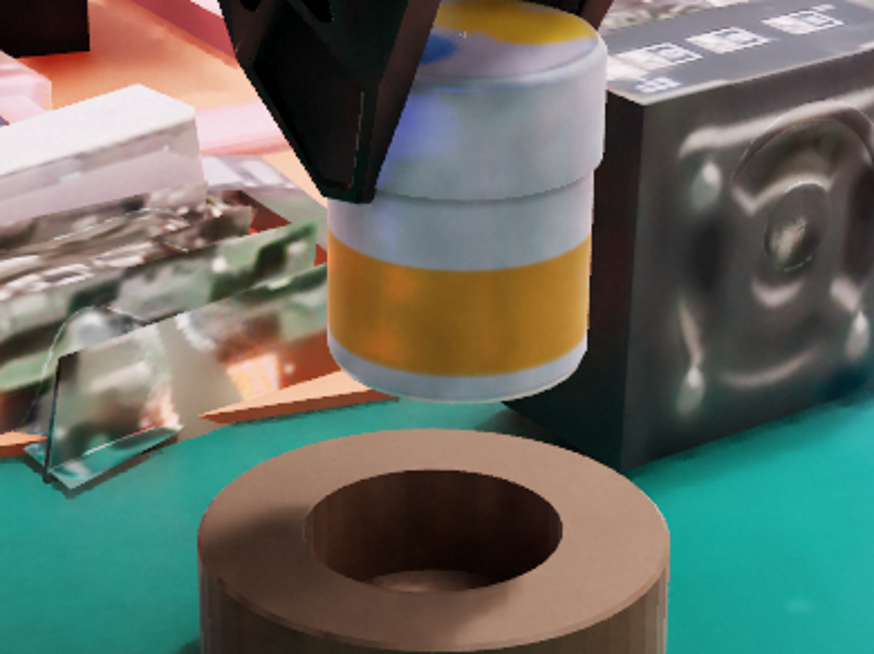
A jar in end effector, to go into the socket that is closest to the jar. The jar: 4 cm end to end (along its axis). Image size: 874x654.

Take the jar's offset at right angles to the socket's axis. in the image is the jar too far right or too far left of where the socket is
too far right

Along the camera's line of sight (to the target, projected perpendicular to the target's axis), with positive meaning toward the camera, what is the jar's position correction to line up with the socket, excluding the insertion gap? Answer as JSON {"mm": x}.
{"mm": -2.4}

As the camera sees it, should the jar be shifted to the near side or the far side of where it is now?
the far side
